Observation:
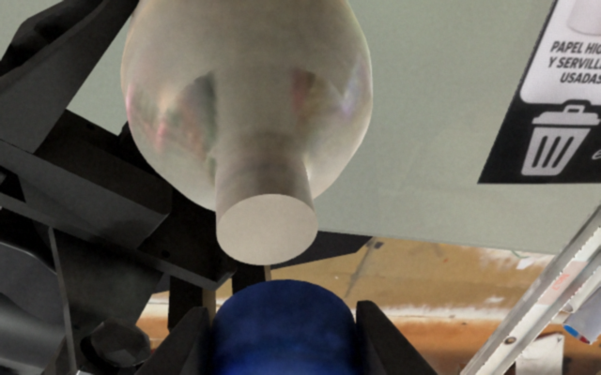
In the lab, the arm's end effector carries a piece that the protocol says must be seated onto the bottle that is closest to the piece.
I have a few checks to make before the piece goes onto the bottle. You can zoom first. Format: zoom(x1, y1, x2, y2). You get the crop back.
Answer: zoom(160, 105, 430, 375)
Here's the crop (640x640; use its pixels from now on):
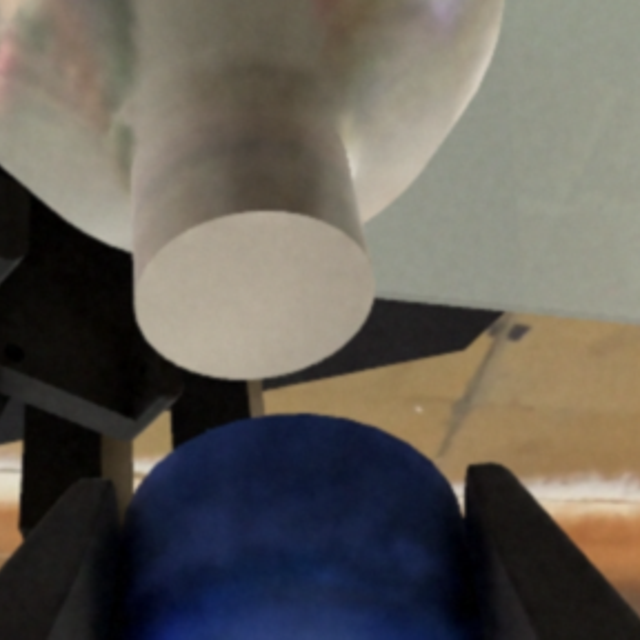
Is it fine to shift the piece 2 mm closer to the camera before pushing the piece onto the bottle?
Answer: No. That move goes the wrong way. Swing the piece's back end 5° right and 11° farther from the camera, pivoting on its leading end. Move the piece 2 mm farther from the camera. Then push it straight on.
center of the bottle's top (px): (256,300)
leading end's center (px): (293,544)
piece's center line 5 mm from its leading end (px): (294,591)
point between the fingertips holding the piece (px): (292,527)
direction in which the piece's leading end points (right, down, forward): [-0.04, -0.51, 0.86]
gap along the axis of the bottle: 30 mm
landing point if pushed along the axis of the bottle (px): (261,288)
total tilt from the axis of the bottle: 12°
